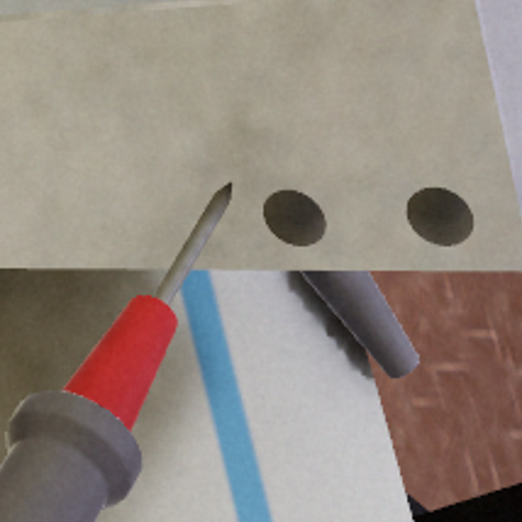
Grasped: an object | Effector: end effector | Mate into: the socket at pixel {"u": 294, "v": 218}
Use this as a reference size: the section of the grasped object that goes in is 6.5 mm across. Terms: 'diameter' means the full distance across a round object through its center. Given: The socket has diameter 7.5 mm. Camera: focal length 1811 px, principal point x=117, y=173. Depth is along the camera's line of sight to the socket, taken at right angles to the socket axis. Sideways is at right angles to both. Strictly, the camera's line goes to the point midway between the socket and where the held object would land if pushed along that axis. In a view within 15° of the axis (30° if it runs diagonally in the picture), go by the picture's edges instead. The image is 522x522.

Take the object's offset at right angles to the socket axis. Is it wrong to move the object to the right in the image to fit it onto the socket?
No
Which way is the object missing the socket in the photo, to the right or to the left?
It's missing it to the left.
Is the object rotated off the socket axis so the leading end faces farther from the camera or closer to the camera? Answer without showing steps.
Closer
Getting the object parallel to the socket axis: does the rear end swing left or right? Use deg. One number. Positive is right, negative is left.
-4.0
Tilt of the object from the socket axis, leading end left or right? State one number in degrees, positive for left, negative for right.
4.0
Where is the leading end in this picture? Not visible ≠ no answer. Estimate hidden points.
x=232, y=180
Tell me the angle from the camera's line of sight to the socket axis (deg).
39.7°
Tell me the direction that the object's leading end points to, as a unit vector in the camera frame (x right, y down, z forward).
[0.42, -0.63, 0.66]
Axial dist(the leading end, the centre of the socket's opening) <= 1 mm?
Yes
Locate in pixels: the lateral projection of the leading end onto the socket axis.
x=294, y=218
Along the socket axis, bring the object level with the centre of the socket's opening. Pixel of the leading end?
x=232, y=180
